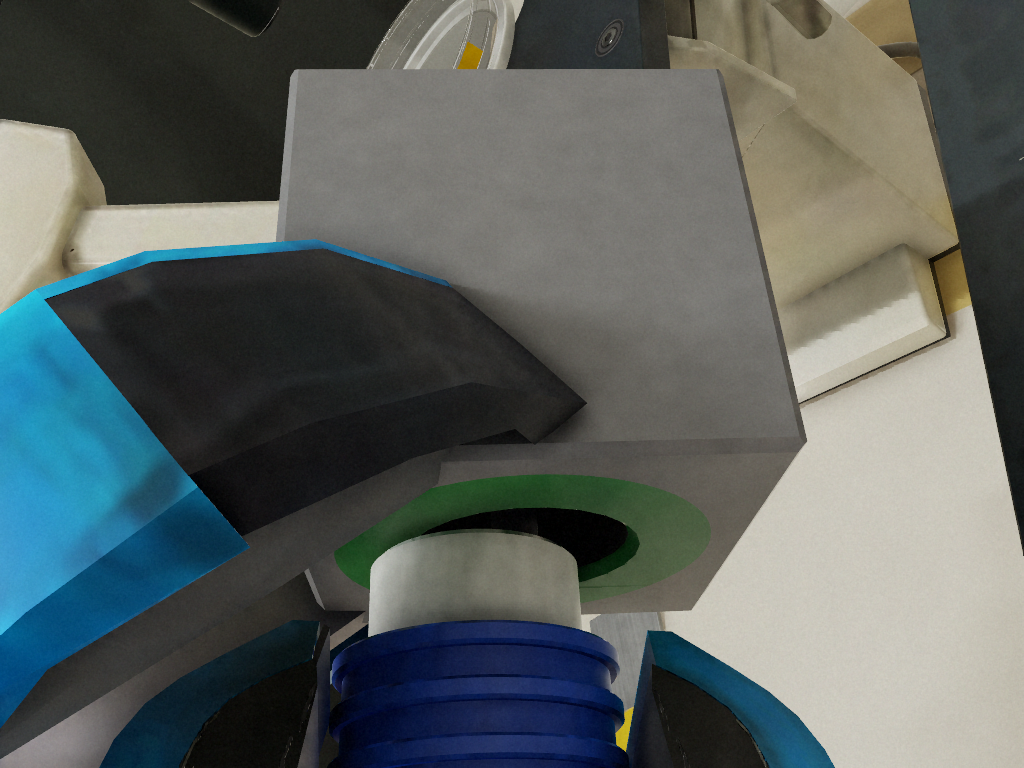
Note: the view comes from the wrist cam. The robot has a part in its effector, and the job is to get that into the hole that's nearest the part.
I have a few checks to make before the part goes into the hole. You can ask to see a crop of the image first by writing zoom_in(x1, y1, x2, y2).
zoom_in(210, 198, 780, 768)
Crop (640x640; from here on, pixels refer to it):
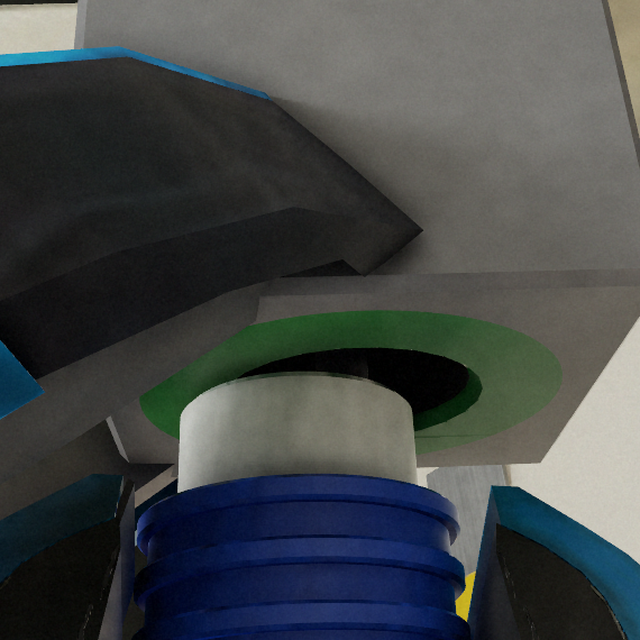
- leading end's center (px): (296, 413)
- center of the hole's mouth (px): (350, 397)
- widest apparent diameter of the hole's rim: 249 px
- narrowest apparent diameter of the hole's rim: 87 px
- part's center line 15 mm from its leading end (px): (299, 521)
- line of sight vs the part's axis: 69 degrees
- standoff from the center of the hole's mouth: 1.3 mm
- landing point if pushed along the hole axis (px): (296, 404)
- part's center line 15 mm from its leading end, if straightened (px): (301, 522)
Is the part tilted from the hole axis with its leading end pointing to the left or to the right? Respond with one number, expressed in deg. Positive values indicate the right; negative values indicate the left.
1
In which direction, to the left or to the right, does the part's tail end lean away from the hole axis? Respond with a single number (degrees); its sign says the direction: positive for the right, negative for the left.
-1
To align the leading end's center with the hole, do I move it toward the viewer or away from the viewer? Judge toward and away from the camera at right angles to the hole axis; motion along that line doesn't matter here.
toward
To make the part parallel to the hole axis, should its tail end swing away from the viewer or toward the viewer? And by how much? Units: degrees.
1 degree away
